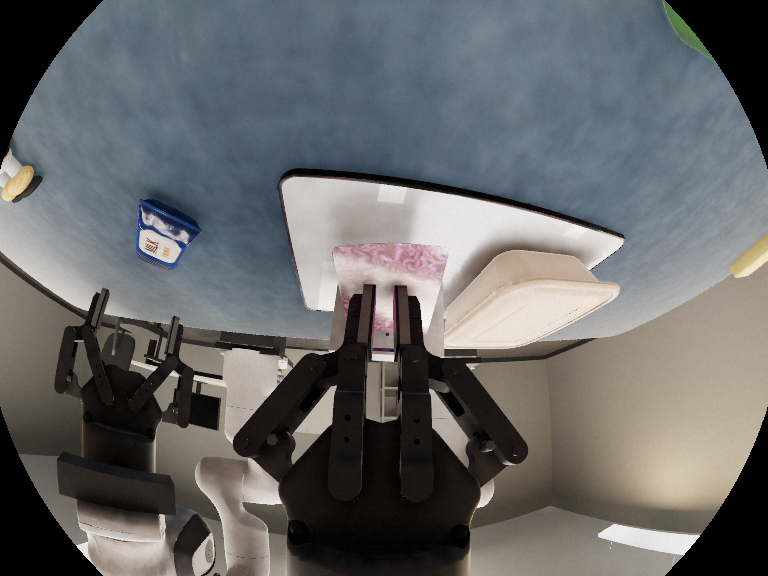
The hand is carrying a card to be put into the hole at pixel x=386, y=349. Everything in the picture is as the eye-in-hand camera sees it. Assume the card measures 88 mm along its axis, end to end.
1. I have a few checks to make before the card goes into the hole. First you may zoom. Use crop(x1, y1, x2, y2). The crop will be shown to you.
crop(300, 210, 460, 370)
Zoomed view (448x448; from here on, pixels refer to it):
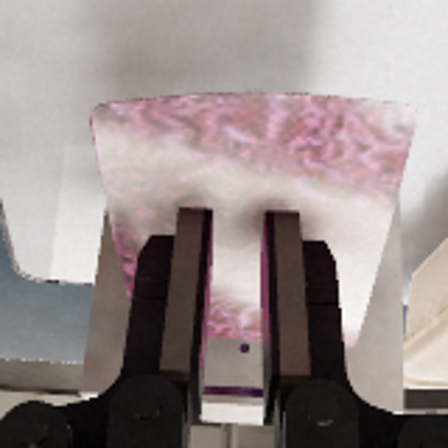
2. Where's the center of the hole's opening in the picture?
(241, 391)
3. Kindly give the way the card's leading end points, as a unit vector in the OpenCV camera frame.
[-0.01, 0.60, 0.80]
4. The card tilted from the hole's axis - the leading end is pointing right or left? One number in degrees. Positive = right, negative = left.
-1
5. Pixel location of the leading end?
(245, 340)
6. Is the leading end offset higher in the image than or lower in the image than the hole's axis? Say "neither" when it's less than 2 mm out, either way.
higher
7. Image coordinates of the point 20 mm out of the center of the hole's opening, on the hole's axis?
(242, 374)
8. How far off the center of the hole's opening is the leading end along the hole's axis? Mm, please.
Hard to tell when looking along the axis: about 18 to 41 mm. A side view would help.
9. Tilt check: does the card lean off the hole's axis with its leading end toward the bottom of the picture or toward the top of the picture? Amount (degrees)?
11 degrees down
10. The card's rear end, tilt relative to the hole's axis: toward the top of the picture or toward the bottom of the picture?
up
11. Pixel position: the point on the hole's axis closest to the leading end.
(242, 373)
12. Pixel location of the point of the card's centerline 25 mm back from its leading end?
(247, 291)
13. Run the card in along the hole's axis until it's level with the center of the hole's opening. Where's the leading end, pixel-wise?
(244, 361)
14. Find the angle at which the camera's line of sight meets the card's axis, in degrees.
28
